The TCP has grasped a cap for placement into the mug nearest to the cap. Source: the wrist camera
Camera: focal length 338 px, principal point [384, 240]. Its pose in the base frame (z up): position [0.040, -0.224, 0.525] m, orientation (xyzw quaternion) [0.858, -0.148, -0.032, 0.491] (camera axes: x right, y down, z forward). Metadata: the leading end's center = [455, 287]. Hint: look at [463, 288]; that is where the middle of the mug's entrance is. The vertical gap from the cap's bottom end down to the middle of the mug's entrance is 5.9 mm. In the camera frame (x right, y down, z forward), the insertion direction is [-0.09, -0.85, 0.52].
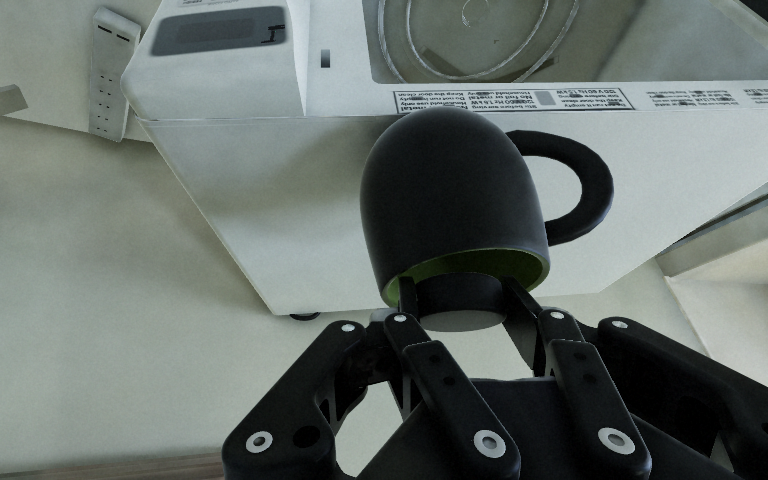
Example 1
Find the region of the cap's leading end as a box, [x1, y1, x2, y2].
[411, 270, 500, 301]
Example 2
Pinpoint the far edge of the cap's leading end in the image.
[458, 300]
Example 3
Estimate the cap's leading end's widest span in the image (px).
90
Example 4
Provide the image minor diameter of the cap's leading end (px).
30
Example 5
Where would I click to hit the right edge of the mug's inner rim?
[543, 272]
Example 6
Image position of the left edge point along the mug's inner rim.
[388, 302]
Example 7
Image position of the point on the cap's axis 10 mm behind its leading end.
[457, 307]
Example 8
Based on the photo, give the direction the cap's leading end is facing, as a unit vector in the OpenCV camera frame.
[0.00, -0.88, 0.47]
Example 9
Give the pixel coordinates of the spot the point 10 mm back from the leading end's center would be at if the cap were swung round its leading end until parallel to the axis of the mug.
[459, 307]
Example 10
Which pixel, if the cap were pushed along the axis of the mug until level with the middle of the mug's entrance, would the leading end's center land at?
[452, 276]
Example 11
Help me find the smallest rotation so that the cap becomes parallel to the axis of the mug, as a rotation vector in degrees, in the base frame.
[-2, 6, 0]
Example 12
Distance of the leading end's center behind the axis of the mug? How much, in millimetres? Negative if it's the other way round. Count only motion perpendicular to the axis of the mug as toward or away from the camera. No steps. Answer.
-17.9
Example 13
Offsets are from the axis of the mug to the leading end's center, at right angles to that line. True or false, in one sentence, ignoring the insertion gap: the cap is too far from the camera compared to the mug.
False, it is not too far from the camera.
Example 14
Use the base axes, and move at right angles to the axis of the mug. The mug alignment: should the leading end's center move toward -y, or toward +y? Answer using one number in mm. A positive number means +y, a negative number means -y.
-18.0
